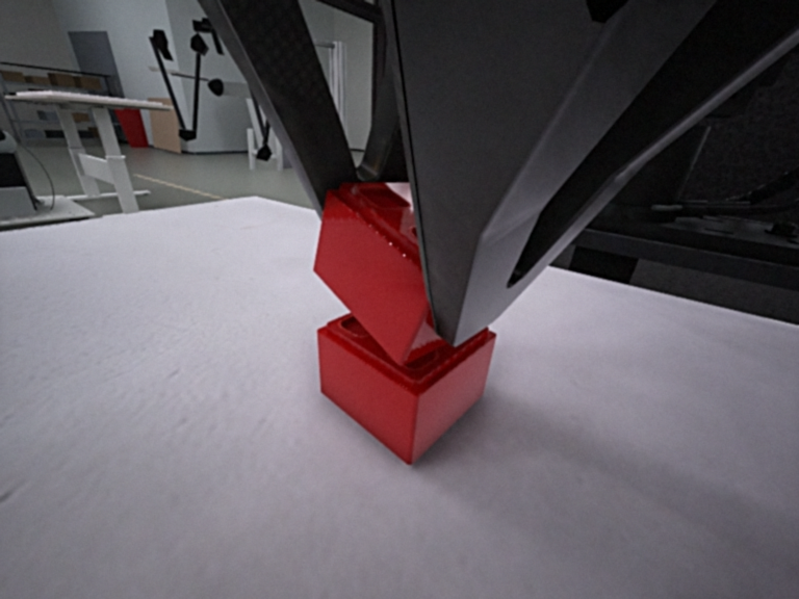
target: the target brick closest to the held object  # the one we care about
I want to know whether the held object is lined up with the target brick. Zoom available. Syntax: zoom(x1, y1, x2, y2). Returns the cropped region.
zoom(250, 140, 590, 480)
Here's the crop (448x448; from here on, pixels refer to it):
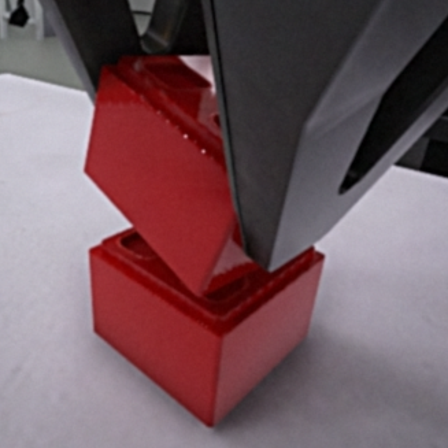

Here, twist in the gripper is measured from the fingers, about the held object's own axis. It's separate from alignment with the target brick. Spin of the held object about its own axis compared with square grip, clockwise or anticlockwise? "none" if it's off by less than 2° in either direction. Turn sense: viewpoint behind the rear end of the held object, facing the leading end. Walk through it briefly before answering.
Across its leading end, its midline runs from (152, 156) to (267, 264)
Square in the fingers, that would run from (153, 156) to (267, 264)
So it's rolled about 0°
Answer: none

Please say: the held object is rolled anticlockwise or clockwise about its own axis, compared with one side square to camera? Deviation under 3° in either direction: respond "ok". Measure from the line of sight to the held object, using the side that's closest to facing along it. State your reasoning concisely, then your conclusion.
Across its leading end, its midline runs from (152, 156) to (267, 264)
Square to the camera, that would run from (122, 172) to (287, 237)
So it's rolled about 35° clockwise
Answer: Clockwise

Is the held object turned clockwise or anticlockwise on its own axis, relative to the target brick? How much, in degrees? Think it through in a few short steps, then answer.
Across its leading end, its midline runs from (152, 156) to (267, 264)
Matched to the target brick, that would run from (148, 157) to (271, 261)
So it's rolled about 4° clockwise
Answer: Clockwise, 4°

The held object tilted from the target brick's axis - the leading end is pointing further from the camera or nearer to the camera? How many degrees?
Further, 9°

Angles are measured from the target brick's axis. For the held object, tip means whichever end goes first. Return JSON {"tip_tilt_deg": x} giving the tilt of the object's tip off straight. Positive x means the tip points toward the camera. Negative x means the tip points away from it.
{"tip_tilt_deg": -9}

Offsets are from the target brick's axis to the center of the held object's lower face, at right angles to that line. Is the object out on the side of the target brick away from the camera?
Yes

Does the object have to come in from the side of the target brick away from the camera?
Yes

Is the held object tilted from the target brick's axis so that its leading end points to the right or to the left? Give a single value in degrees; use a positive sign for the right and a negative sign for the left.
-14

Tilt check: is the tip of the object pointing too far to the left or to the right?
left

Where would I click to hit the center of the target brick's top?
(209, 243)

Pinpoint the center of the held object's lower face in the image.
(204, 205)

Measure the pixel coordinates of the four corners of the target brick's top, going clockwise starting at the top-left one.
(95, 240), (203, 194), (319, 245), (220, 319)

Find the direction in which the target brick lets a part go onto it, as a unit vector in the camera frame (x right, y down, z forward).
[-0.06, 0.89, 0.46]

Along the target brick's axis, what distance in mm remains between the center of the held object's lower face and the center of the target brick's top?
6.7 mm

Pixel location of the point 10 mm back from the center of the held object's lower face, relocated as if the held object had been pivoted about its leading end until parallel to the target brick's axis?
(208, 151)

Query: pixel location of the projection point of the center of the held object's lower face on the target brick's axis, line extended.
(212, 210)

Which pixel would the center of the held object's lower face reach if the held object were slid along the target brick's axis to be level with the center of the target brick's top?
(202, 237)

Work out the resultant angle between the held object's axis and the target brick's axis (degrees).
17°
